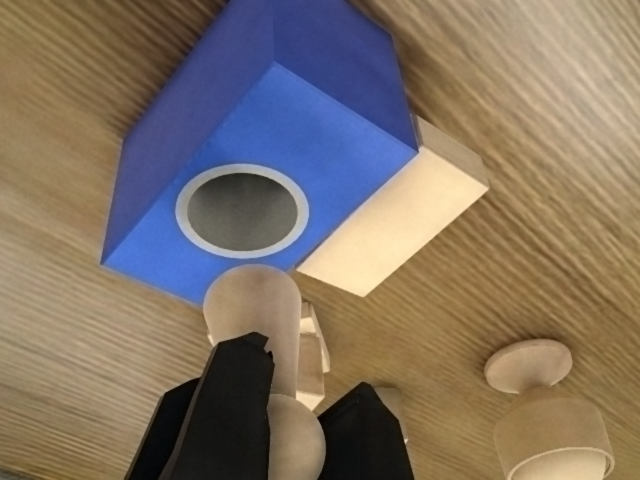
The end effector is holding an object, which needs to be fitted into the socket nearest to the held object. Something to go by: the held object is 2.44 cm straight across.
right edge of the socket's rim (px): (297, 214)
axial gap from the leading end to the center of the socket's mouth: 26.3 mm
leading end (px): (252, 304)
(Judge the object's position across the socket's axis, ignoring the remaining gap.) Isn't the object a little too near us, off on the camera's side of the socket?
No
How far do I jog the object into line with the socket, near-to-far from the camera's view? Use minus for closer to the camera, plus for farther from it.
-5.8 mm
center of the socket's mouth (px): (242, 214)
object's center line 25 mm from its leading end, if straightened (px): (252, 391)
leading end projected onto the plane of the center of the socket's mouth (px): (252, 229)
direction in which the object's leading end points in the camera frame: [-0.15, -0.47, 0.87]
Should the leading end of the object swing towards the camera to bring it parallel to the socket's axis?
yes
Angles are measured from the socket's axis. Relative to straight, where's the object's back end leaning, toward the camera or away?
It's leaning toward the camera.
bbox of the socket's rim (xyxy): [186, 172, 297, 251]
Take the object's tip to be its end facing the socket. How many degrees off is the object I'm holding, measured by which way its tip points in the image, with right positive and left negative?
-4°
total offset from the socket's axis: 6.4 mm
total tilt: 19°
